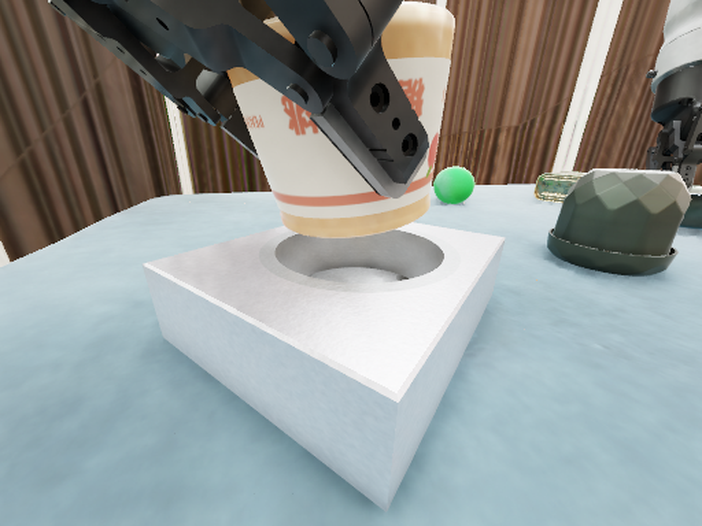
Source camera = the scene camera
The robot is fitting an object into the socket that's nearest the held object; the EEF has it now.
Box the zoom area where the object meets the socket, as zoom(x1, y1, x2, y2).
zoom(190, 50, 510, 370)
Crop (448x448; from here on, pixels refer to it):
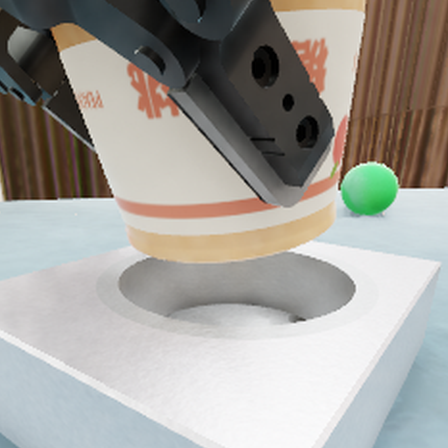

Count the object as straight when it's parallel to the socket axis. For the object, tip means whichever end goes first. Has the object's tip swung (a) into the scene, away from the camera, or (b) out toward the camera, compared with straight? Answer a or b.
a

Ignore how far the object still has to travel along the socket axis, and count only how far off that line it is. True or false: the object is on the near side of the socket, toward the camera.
False

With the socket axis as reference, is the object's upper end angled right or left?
Left

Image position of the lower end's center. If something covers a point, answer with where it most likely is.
(230, 221)

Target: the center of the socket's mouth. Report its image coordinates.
(236, 275)

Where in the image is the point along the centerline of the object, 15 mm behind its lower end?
(225, 179)

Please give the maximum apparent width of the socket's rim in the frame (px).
237

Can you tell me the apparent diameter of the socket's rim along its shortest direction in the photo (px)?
80

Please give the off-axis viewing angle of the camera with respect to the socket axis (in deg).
70.9

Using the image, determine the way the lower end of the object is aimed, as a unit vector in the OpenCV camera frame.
[0.11, 0.87, 0.48]

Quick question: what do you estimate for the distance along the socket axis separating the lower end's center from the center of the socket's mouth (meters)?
0.019

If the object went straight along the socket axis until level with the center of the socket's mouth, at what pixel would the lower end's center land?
(229, 270)

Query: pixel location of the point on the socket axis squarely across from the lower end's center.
(237, 224)

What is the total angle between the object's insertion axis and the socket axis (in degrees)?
9.9
